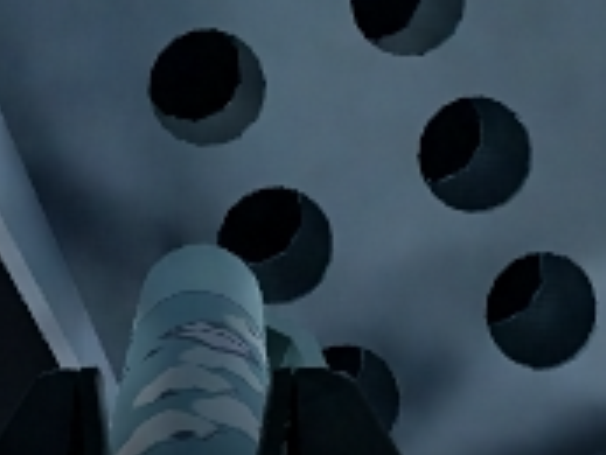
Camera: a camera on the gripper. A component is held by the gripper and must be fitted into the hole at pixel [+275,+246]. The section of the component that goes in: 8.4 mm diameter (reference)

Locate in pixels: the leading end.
(202, 282)
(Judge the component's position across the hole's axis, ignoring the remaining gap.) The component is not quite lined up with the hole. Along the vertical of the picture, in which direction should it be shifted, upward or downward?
Upward
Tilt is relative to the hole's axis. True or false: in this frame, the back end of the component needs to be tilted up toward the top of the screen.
False
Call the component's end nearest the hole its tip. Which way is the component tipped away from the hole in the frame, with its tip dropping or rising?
dropping
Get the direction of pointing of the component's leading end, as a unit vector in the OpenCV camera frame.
[0.00, 0.07, 1.00]
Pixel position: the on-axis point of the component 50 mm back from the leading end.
(193, 400)
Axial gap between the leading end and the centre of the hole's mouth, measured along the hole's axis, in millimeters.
Unclear from nearly end-on: about 0 to 10 mm. A side view would help.
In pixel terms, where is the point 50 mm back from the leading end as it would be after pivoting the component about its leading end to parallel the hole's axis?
(248, 420)
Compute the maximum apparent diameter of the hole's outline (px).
119 px
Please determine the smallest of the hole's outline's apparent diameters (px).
115 px
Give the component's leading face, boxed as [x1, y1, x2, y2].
[160, 240, 244, 325]
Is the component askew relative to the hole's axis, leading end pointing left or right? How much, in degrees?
right, 5°
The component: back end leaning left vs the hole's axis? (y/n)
yes
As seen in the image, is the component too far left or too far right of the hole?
Too far left
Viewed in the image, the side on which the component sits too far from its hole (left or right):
Left
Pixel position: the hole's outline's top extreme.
(275, 186)
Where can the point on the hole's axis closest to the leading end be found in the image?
(276, 247)
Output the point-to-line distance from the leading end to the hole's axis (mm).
8.1 mm
